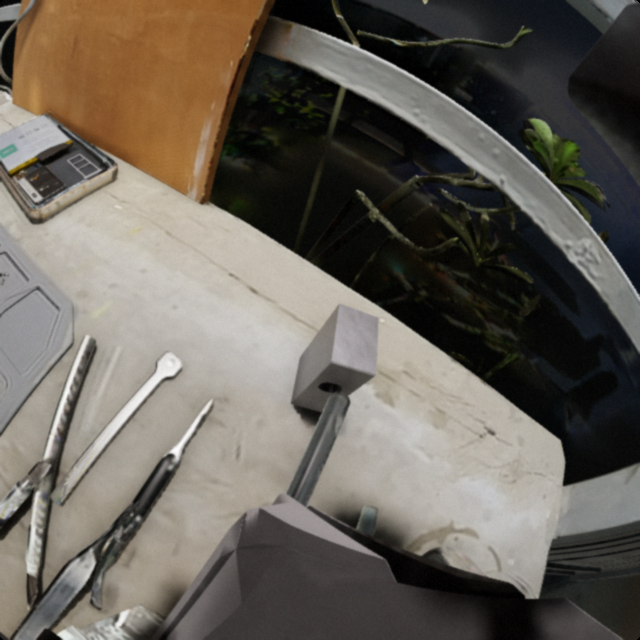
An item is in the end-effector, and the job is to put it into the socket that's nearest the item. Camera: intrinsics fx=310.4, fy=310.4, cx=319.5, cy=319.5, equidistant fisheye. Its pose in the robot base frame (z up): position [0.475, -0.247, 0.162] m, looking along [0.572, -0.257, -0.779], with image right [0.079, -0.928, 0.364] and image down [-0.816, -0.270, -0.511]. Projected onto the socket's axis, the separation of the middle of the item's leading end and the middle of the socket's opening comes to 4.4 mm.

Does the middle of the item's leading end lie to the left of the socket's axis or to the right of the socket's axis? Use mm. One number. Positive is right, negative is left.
5.1

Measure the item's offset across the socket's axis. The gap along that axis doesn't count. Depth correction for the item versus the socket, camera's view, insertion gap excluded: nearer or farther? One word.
farther

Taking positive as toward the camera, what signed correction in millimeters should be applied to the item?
-3.7 mm
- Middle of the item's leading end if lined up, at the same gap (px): [329, 397]
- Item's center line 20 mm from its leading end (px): [323, 438]
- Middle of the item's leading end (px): [341, 395]

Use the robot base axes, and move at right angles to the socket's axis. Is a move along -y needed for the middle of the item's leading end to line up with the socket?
No

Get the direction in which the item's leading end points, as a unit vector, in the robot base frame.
[0.95, -0.30, 0.07]

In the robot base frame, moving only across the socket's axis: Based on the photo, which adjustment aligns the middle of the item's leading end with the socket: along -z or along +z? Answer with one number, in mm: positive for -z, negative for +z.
5.3

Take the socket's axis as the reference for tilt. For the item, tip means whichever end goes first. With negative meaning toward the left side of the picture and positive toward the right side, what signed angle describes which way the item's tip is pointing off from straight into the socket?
+14°

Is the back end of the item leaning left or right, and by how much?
Left, 14°
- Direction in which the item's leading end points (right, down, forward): [0.38, -0.73, 0.57]
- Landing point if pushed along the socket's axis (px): [342, 385]

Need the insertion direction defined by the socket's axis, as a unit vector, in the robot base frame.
[1.00, -0.07, 0.00]

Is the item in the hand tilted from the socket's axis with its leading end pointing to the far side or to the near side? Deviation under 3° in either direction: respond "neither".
neither

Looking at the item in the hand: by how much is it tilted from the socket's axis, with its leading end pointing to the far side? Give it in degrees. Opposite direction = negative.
1
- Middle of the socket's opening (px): [330, 387]
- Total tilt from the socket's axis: 14°
